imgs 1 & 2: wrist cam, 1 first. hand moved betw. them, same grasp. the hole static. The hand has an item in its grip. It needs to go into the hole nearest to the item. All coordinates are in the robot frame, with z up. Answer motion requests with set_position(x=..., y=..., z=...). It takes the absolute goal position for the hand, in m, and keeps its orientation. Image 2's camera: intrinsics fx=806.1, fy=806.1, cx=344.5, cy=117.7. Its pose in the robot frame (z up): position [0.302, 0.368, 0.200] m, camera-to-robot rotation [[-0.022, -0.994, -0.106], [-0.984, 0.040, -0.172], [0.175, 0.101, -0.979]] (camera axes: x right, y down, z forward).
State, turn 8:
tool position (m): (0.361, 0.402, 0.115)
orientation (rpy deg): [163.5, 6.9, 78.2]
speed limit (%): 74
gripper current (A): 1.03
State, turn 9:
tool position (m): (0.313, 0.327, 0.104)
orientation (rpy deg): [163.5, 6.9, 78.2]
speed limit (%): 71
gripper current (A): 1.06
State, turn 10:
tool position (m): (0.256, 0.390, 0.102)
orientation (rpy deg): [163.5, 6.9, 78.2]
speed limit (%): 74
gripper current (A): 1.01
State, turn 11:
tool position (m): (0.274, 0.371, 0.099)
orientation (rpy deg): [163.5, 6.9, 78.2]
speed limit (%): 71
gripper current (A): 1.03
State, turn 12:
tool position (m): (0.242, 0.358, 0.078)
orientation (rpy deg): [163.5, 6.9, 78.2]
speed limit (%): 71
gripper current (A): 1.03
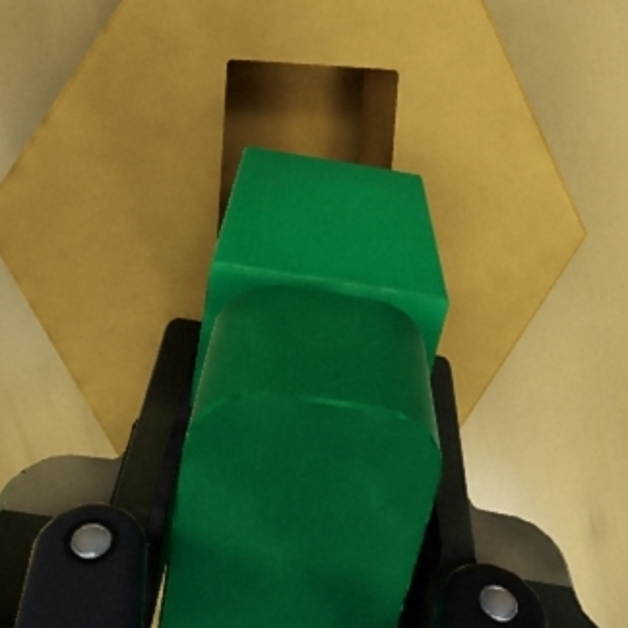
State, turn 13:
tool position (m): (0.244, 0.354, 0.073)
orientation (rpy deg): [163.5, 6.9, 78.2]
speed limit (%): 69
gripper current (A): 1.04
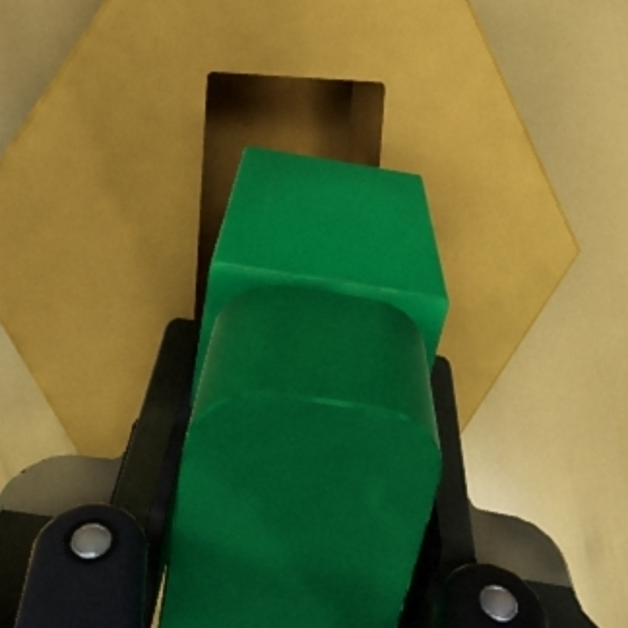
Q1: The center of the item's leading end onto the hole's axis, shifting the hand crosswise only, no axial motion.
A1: set_position(x=0.254, y=0.355, z=0.073)

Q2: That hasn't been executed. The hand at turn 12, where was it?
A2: (0.242, 0.358, 0.078)

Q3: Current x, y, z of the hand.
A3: (0.244, 0.354, 0.073)

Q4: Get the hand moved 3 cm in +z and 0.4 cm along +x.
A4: set_position(x=0.248, y=0.354, z=0.103)
